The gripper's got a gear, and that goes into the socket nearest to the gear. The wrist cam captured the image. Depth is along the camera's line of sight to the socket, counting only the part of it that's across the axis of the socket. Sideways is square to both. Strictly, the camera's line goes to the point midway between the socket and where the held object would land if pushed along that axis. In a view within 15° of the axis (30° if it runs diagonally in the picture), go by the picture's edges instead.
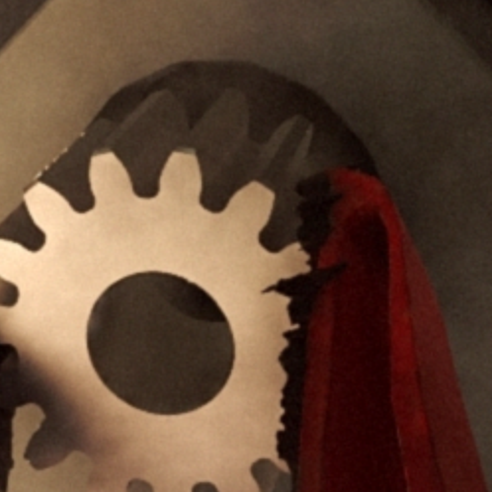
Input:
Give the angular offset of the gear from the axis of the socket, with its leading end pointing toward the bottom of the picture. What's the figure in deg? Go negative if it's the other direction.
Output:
-10

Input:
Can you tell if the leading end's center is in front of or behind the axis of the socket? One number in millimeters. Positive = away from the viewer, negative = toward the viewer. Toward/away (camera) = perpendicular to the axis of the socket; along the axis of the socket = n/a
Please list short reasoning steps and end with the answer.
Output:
Leading end at (211, 260), socket at (219, 236)
Gap along the axis ≈ 8.2 mm
Pushed straight in, it lands at (233, 246)
Its miss has a component of 7.7 px toward the viewer
Scale that way ≈ 7.53 px/mm
Offset = 7.7 / 7.53 = 1.0 mm
Final answer: -1.0

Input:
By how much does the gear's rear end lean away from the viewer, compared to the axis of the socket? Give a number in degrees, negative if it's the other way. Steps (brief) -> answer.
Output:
Leading end at (211, 260)
20 mm back along its center line: (171, 324)
If it were straight, that would be at (147, 298)
The difference has a component of 6.9 px toward the viewer
At about 8.48 px/mm, that's 6.9 / 8.48 = 0.8 mm
Its rear end leans asin(0.8 / 20) = 2° that way, so its leading end points away from the viewer
Final answer: -2

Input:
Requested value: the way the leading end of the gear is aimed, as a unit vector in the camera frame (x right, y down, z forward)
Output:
[0.26, -0.21, 0.94]

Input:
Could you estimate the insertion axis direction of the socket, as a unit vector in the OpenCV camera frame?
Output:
[0.39, -0.08, 0.92]
